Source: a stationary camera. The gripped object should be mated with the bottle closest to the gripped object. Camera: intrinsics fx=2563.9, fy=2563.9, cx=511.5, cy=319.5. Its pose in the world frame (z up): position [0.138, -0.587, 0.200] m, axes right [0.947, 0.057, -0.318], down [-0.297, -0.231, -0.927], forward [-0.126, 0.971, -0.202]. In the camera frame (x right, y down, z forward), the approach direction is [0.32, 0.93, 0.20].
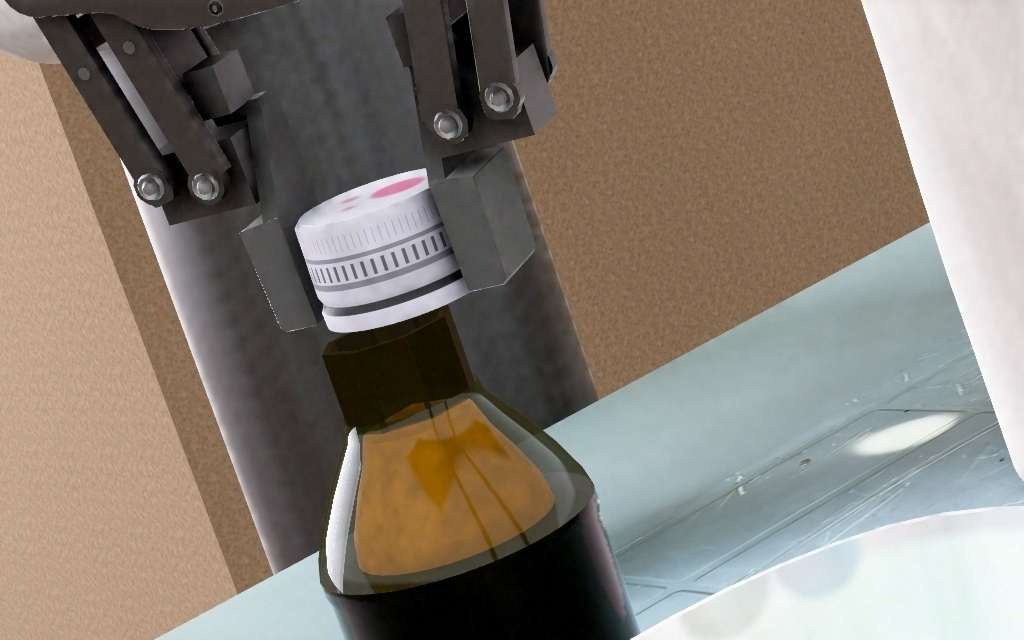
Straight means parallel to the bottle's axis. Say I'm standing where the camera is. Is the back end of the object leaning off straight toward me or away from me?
Toward
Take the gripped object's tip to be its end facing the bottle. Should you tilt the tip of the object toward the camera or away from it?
toward
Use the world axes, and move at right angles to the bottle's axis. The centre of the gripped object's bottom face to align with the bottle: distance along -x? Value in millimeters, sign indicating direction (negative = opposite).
6.7
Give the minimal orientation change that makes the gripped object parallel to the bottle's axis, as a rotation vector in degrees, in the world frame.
[-2, 0, 0]
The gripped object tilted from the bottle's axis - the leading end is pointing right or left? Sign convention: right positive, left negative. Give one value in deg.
0
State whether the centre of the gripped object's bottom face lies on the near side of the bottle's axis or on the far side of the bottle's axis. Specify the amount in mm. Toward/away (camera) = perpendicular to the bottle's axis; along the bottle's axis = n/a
6.6 mm to the near side
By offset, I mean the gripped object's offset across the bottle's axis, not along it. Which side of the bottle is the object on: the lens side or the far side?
the lens side
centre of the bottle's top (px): [385, 330]
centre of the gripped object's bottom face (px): [409, 298]
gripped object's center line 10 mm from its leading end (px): [390, 243]
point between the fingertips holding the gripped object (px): [405, 286]
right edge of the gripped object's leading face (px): [491, 269]
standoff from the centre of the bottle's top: 5.0 mm
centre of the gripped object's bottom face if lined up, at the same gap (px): [375, 302]
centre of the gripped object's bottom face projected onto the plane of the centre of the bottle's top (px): [419, 326]
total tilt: 2 degrees
